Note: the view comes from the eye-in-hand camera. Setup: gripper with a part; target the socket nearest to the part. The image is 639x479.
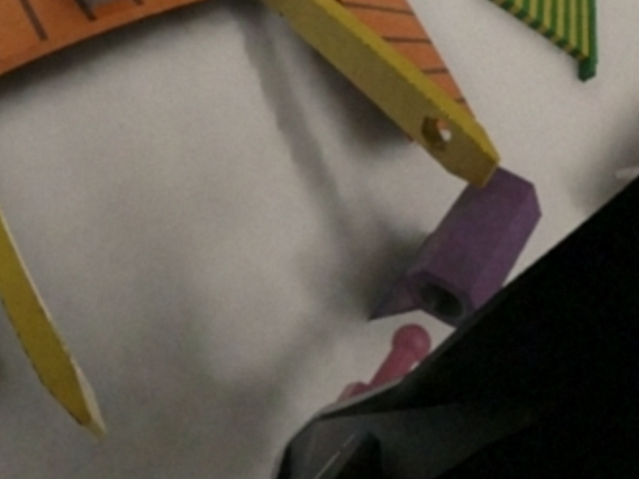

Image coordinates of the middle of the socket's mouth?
(440, 300)
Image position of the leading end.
(420, 329)
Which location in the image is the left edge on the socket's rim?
(418, 287)
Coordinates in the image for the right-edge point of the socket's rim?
(462, 314)
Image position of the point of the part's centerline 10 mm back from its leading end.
(399, 362)
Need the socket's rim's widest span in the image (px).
51 px
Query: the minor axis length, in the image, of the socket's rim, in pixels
24 px
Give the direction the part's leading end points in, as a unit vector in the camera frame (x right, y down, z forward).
[0.44, -0.68, 0.59]
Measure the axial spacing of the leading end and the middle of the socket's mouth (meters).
0.0051 m
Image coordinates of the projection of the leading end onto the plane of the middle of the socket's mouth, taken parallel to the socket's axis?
(431, 311)
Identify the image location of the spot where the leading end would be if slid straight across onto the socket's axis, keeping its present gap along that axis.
(429, 318)
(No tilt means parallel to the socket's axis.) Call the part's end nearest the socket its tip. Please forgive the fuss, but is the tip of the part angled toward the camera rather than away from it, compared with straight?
No
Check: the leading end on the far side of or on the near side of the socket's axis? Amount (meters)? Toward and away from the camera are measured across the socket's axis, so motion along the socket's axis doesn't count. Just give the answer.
far side, 0.0068 m
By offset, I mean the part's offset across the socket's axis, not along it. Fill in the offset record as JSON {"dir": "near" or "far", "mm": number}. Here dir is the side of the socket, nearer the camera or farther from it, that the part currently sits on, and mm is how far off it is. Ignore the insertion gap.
{"dir": "far", "mm": 6.8}
